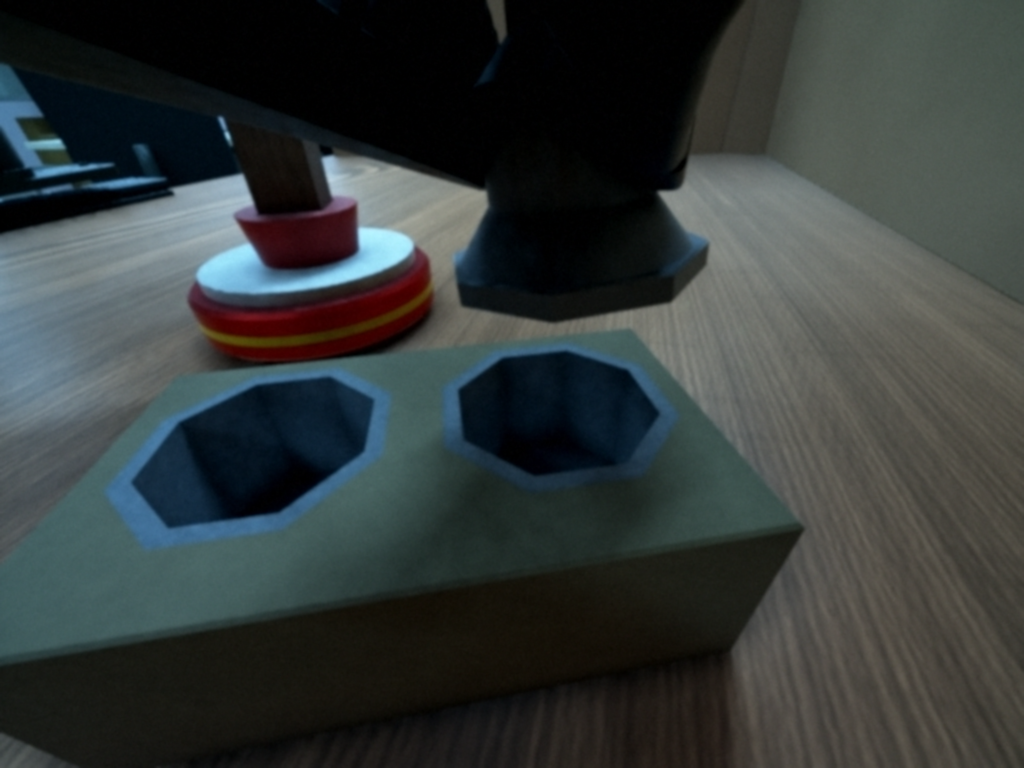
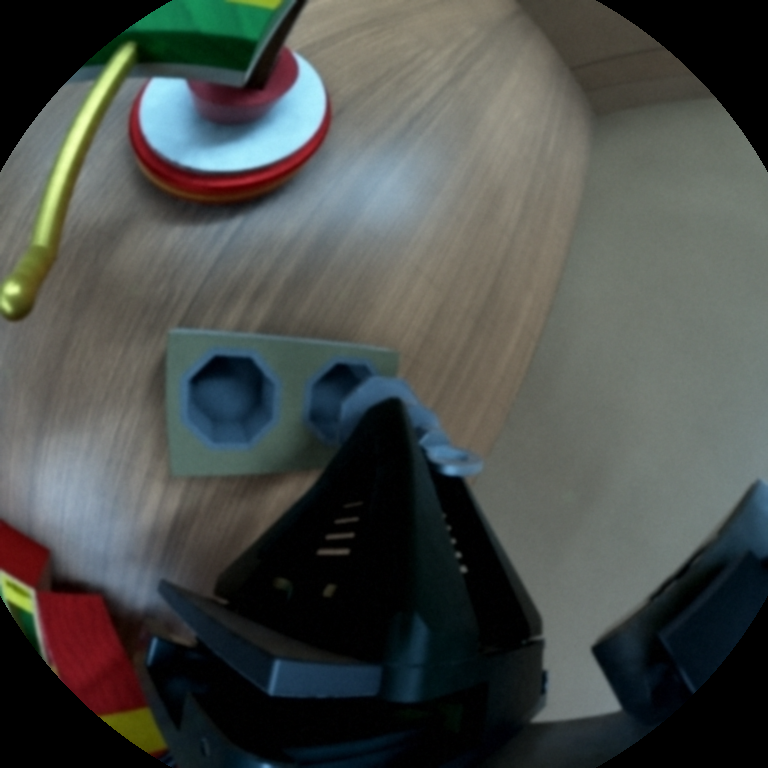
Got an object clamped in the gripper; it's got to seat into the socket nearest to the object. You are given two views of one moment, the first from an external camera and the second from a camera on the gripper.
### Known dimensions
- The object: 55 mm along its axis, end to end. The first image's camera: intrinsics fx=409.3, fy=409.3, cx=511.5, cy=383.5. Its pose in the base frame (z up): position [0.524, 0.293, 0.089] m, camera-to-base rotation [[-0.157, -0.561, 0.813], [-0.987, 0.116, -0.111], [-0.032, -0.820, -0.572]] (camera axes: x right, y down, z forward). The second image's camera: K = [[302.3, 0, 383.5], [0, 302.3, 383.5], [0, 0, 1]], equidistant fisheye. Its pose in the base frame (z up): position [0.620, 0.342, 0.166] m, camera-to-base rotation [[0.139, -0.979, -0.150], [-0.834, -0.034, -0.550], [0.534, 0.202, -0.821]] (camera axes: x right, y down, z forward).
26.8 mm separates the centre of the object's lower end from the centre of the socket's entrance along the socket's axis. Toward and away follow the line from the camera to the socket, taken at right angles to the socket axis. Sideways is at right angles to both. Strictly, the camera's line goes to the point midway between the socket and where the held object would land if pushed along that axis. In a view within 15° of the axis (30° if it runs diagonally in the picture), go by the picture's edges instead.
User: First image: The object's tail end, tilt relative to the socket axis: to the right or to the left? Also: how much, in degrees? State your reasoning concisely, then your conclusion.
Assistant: Leading end at (571, 272)
20 mm back along its center line: (566, 127)
If it were straight, that would be at (579, 127)
The difference has a component of 13.5 px to the left
At about 7.46 px/mm, that's 13.5 / 7.46 = 1.8 mm
Its tail end leans asin(1.8 / 20) = 5° that way, so its leading end points to the right
Final answer: Left, 5 deg
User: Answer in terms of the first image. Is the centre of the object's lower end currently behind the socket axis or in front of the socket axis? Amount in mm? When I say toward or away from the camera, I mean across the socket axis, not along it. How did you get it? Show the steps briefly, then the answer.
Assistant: The first image: leading end at (571, 272), socket at (553, 400)
The second image: leading end at (378, 421), socket at (346, 402)
Let g be the gap along the axis, d the offset away from the first image's camera, and s the offset to the right in the first image
s ≈ 2.2 mm
In the first image it looks 20.9 mm out along the axis: 0.8 g + 0.61 d - 0.01 s = 20.9
In the second image it looks 0.1 mm across the axis (down is positive): -0.98 d - 0.19 s = 0.1
Solving: g = 26.6 mm, d = -0.5 mm
Final answer: In front, 0.5 mm
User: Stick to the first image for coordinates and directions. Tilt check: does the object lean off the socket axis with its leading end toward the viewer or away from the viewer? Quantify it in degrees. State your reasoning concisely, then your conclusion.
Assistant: If it were straight, the object would be seen about 70° from end-on
It's seen about 72° from end-on
Its tail end leans 72 - 70 = 2° away from the viewer, so its leading end points toward the viewer
Final answer: Toward, 2 deg
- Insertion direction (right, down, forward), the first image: [0.03, 0.82, 0.57]
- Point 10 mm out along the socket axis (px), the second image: (356, 408)
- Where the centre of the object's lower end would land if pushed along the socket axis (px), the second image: (350, 404)
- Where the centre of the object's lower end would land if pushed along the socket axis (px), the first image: (564, 403)
